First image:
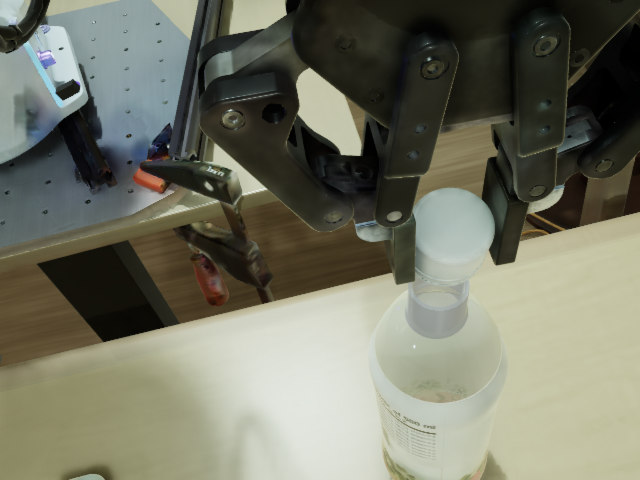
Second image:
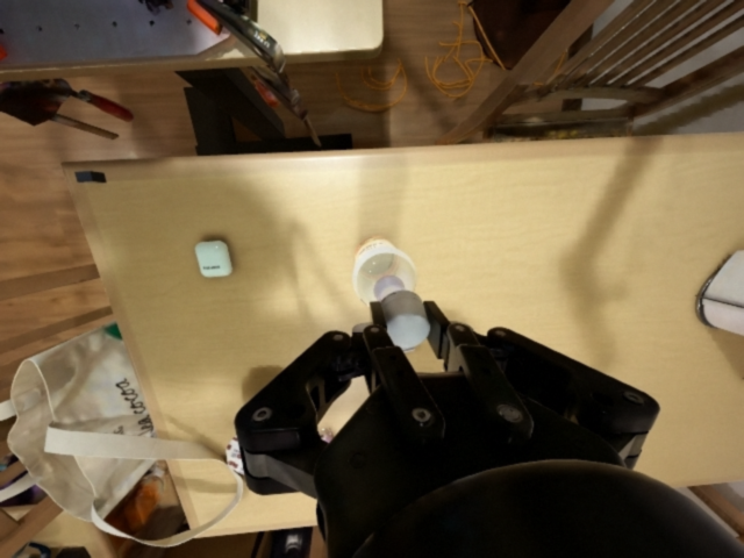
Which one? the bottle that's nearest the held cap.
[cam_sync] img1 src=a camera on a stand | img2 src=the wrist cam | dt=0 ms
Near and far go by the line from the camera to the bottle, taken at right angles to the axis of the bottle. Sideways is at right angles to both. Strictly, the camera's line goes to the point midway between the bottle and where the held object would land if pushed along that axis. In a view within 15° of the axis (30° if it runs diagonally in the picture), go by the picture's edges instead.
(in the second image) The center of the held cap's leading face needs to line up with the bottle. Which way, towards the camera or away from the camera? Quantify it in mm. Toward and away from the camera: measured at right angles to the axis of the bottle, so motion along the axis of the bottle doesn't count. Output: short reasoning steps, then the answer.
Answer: The second image: leading end at (400, 308), bottle at (393, 299)
The first image: leading end at (443, 247), bottle at (438, 284)
Let g be the gap along the axis, d the offset away from the second image's camera, and s the offset to the right in the second image
s ≈ 2.2 mm
In the second image it looks 7.6 mm out along the axis: 0.37 g + 0.93 d - 0.01 s = 7.6
In the first image it looks 13.9 mm out along the axis: 0.56 g - 0.64 d + 0.53 s = 13.9
Solving: g = 22.1 mm, d = -0.6 mm
Answer: Away, 0.6 mm

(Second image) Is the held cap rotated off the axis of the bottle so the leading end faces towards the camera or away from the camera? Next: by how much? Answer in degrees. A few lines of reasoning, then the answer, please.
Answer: If it were straight, the held cap would be seen about 24° from end-on
It's seen about 39° from end-on
Its rear end leans 39 - 24 = 15° away from the camera, so its leading end points towards the camera
Answer: Towards, 15°
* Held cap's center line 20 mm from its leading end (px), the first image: (449, 226)
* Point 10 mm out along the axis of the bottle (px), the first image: (439, 270)
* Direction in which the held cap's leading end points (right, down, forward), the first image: [0.09, 0.39, 0.92]
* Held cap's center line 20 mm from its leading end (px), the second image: (405, 327)
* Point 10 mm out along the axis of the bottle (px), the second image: (395, 303)
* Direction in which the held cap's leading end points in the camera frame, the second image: [-0.06, -0.51, 0.86]
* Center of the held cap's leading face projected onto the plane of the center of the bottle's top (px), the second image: (395, 297)
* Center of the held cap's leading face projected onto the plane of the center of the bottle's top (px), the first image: (442, 280)

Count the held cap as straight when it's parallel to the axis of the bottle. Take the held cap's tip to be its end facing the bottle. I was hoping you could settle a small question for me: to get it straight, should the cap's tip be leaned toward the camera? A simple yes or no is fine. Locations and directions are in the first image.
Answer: Yes

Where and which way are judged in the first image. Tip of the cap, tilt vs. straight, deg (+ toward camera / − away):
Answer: -15°
